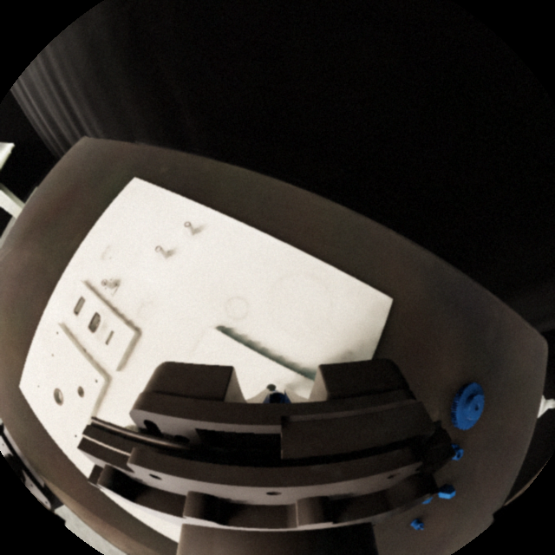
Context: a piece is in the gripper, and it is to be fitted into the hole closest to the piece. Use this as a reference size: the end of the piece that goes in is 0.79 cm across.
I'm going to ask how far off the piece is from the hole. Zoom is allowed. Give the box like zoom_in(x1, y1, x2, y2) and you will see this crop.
zoom_in(220, 340, 320, 440)
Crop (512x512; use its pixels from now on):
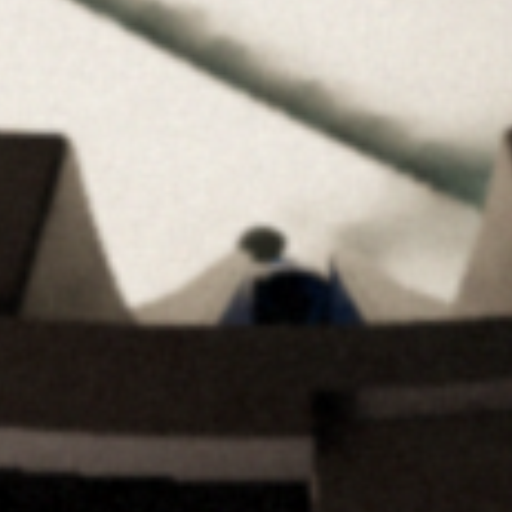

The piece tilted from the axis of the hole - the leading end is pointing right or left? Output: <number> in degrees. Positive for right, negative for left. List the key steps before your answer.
Leading end at (285, 280)
20 mm back along its center line: (290, 302)
If it were straight, that would be at (291, 303)
The difference has a component of 0.9 px left
At about 7.18 px/mm, that's 0.9 / 7.18 = 0.1 mm
Its back end leans asin(0.1 / 20) = 0° that way
So: 0

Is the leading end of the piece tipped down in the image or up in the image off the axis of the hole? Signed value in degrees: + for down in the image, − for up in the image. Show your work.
Leading end at (285, 280)
20 mm back along its center line: (290, 302)
If it were straight, that would be at (291, 303)
The difference has a component of 1.8 px up in the image
At about 6.72 px/mm, that's 1.8 / 6.72 = 0.3 mm
Its back end leans asin(0.3 / 20) = 1° that way, so its leading end points down in the image
So: 1

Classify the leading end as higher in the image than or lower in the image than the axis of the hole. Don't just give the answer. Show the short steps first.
Leading end at (285, 280), hole at (263, 251)
Gap along the axis ≈ 11.2 mm
Pushed straight in, it lands at (282, 269)
Its miss has a component of 17.8 px down in the image
Scale that way ≈ 5.73 px/mm
Offset = 17.8 / 5.73 = 3.1 mm
So: Lower
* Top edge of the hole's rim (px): (263, 225)
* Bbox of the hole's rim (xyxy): [236, 225, 290, 276]
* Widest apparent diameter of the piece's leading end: 51 px
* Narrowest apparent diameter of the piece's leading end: 47 px
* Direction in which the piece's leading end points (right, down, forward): [-0.04, 0.35, 0.94]
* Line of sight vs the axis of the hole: 9 deg
